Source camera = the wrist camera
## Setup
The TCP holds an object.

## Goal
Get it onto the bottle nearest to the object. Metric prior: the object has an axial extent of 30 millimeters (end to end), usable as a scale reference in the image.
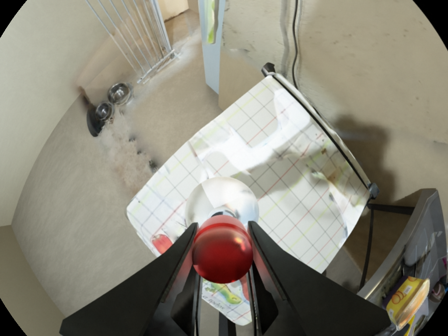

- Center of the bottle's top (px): (222, 224)
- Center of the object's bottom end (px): (222, 238)
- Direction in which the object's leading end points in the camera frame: [-0.01, 0.08, 1.00]
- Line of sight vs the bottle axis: 13.7 deg
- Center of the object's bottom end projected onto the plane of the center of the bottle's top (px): (222, 226)
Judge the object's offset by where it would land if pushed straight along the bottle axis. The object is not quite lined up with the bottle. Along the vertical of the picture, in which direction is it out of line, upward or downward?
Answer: Downward
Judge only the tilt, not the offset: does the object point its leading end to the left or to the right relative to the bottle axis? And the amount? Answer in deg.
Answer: 0.1 deg right
